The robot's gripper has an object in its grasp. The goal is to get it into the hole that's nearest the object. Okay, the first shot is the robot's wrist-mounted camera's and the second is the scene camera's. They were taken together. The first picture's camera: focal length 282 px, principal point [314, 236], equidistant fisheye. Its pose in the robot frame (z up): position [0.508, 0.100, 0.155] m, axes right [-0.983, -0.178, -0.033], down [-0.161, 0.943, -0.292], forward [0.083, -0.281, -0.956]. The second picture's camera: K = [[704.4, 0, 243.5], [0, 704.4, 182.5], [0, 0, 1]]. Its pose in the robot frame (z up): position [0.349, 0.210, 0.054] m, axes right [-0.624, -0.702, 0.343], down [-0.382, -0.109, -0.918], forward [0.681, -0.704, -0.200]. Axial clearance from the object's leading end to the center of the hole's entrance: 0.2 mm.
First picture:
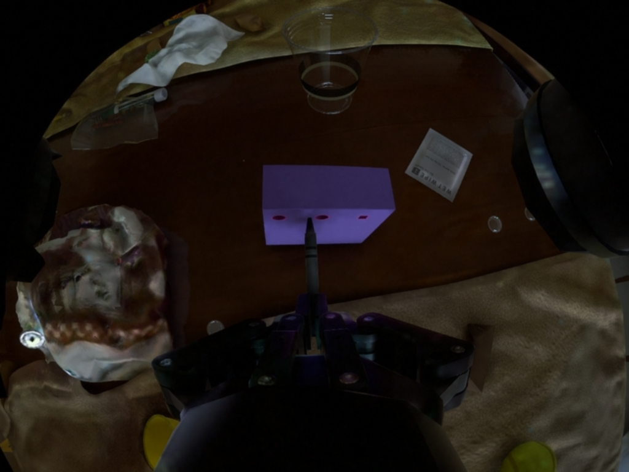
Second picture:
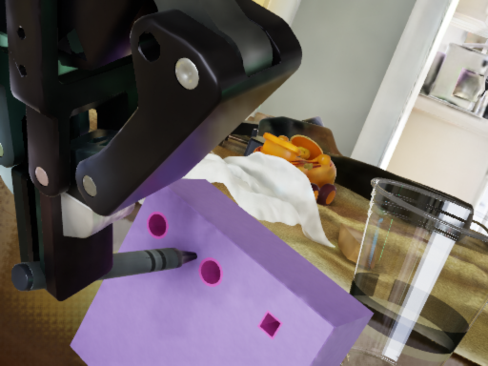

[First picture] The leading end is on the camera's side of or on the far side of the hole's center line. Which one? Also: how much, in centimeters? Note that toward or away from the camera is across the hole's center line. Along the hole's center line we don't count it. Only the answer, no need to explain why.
Camera's side, 0.26 cm
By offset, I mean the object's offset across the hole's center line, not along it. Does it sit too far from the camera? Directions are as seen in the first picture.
No.
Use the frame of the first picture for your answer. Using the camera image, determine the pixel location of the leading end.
[309, 217]
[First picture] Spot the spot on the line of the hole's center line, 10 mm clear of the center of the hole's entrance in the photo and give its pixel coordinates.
[322, 230]
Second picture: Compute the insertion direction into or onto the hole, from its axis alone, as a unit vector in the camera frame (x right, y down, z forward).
[0.54, 0.02, 0.84]
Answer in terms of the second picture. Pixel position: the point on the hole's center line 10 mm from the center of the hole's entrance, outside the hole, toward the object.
[194, 275]
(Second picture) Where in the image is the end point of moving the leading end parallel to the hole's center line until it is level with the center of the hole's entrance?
[195, 255]
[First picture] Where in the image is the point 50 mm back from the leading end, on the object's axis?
[312, 288]
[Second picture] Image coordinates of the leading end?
[195, 255]
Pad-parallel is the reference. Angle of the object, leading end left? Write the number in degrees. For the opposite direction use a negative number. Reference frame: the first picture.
-1
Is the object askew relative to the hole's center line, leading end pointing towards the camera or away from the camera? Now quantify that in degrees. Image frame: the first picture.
Towards, 1 deg
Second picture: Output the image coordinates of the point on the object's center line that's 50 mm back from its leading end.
[99, 269]
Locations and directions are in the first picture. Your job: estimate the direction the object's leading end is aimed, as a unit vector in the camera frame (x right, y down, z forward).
[-0.05, -0.96, 0.27]
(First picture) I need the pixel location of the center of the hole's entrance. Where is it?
[322, 217]
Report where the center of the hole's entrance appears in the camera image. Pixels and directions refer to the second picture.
[210, 272]
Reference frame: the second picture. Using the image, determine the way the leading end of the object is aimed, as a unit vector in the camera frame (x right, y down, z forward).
[0.55, 0.00, 0.83]
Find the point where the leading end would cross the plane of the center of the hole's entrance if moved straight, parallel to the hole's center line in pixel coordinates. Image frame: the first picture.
[309, 217]
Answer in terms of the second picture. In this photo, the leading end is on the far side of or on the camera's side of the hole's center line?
Far side
